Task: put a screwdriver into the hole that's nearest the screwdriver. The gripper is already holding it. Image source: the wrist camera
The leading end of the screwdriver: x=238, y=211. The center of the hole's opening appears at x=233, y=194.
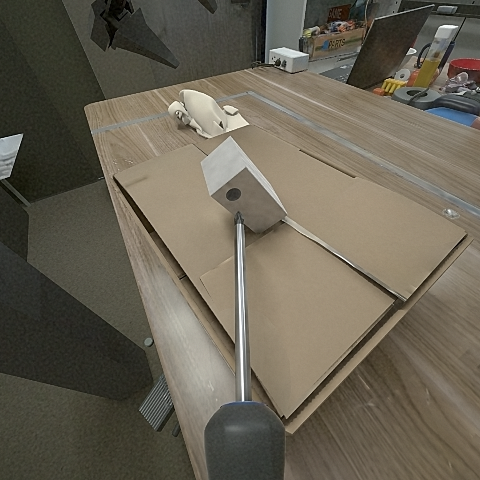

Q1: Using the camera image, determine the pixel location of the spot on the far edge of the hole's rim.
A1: x=235, y=200
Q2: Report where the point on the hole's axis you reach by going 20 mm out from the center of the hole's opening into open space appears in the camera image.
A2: x=241, y=214
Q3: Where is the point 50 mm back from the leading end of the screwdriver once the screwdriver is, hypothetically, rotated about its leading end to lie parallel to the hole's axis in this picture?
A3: x=263, y=275
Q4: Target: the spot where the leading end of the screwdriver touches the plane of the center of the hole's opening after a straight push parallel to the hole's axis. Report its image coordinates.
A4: x=234, y=199
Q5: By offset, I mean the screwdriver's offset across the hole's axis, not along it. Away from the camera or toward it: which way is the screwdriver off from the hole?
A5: away
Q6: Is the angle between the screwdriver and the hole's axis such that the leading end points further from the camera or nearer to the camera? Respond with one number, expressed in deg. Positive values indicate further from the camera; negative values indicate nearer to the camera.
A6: +4.4
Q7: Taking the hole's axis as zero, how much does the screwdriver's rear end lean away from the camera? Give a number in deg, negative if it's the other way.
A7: -4.4
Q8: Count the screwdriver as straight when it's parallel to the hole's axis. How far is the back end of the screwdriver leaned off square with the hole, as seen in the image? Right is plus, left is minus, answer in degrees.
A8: -12.8°
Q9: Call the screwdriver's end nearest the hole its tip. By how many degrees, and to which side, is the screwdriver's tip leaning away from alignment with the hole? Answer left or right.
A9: 12.8 degrees, right
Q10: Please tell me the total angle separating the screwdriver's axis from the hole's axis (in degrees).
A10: 13.6°
